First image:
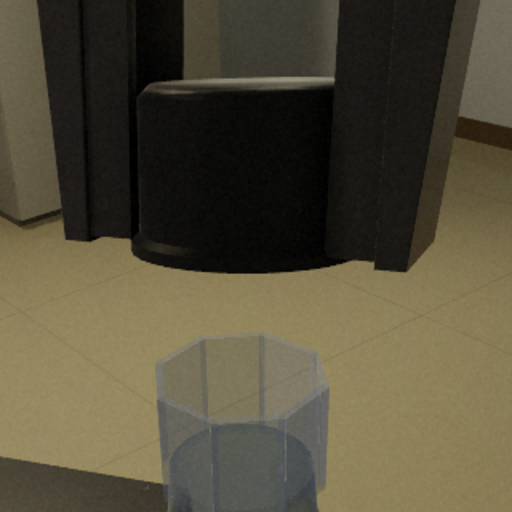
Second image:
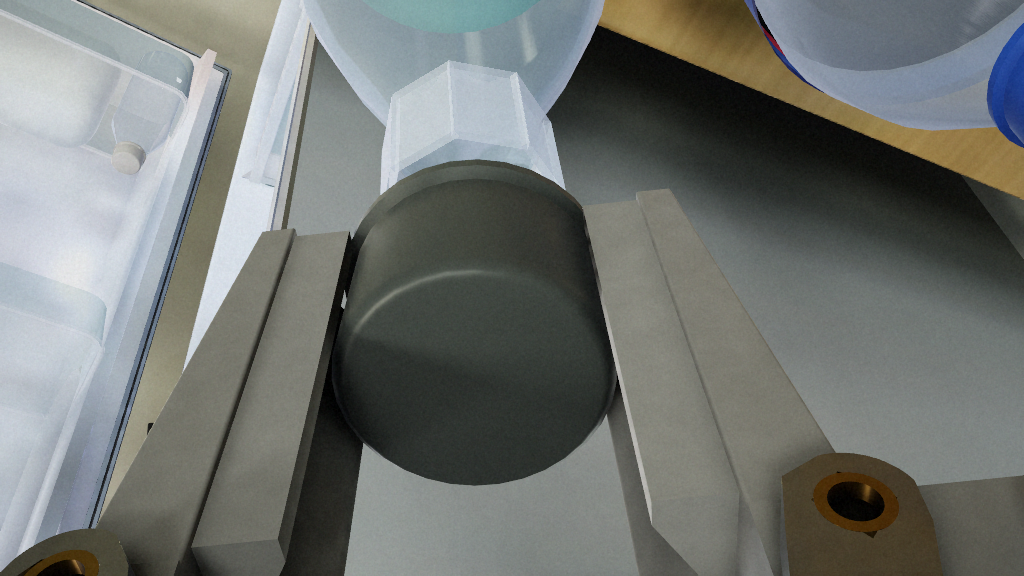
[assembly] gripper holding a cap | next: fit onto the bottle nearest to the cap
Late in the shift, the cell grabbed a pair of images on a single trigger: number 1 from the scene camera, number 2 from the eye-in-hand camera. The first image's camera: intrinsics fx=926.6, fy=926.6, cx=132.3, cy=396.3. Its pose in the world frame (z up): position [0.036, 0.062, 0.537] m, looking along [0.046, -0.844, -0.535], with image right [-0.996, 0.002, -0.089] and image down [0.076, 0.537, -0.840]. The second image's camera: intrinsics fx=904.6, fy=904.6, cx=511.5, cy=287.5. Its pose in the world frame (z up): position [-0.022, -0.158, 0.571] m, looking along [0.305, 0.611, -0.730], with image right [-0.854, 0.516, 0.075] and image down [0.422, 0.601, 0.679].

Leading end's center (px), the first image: [245, 247]
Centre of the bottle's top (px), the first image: [239, 373]
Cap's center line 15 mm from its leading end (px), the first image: [247, 154]
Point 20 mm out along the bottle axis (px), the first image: [236, 269]
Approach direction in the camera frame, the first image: [0.09, 0.84, 0.53]
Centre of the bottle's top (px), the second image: [472, 209]
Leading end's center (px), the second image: [477, 280]
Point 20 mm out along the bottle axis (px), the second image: [478, 291]
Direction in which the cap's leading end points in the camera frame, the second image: [-0.02, -0.51, 0.86]
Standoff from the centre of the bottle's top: 0.0221 m
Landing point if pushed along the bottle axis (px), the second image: [470, 189]
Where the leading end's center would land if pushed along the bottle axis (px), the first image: [248, 362]
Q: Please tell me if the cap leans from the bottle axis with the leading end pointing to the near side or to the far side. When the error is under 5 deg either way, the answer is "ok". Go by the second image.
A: Far side
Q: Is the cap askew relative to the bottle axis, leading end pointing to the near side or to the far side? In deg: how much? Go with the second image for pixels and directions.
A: 12 deg to the far side
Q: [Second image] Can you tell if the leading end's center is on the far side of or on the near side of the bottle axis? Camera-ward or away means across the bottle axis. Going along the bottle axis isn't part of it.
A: Near side
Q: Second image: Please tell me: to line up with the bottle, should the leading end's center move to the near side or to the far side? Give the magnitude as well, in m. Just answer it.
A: 0.0042 m to the far side
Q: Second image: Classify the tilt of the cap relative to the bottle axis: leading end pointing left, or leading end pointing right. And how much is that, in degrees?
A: 3 deg right
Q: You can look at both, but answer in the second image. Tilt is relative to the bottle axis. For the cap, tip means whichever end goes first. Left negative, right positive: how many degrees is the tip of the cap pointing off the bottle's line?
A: 3°
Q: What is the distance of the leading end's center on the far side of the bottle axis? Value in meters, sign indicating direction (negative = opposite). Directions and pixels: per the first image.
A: 0.0038
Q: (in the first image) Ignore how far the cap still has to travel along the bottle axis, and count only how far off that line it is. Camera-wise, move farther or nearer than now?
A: Nearer
